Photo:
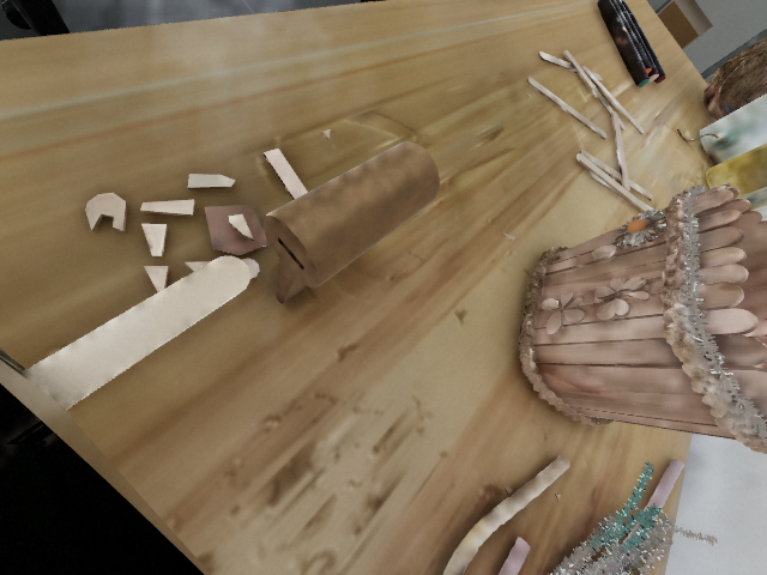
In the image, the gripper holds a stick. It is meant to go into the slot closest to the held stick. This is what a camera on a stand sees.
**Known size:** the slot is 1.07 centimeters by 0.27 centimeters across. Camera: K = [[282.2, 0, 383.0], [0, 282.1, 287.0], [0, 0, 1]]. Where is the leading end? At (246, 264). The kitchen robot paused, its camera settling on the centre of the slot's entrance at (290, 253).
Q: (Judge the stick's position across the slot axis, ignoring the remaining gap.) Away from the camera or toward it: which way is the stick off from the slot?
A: away
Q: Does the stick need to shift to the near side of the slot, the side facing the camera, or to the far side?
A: near
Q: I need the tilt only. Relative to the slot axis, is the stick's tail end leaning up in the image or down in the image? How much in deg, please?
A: Down, 1°
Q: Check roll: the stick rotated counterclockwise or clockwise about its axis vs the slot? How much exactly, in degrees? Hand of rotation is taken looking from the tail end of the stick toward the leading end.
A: Clockwise, 10°
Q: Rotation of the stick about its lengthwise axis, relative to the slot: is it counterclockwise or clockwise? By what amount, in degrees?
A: Clockwise, 10°
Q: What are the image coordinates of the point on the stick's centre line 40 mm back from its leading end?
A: (60, 380)
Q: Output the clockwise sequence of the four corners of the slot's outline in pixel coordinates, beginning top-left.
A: (278, 236), (304, 267), (303, 270), (277, 240)
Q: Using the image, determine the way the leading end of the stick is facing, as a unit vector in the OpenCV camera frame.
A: [0.66, -0.59, 0.46]
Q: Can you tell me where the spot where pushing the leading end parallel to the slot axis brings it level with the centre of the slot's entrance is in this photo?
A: (281, 243)
